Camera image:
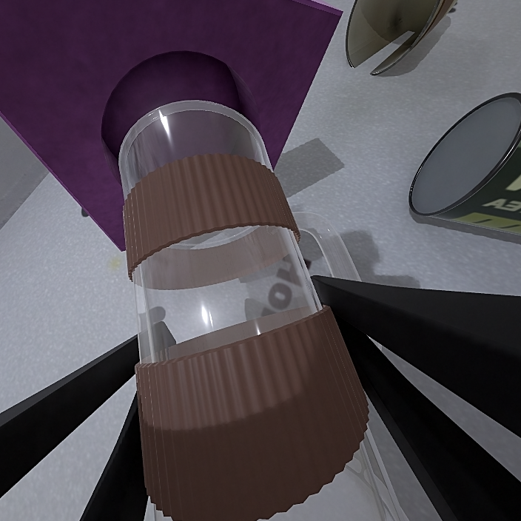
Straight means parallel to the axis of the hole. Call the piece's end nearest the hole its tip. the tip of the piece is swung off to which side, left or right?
right

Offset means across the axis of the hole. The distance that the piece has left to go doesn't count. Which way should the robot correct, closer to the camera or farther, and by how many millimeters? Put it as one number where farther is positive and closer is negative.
-4.8 mm

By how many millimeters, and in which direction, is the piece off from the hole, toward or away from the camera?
4.8 mm away from the camera
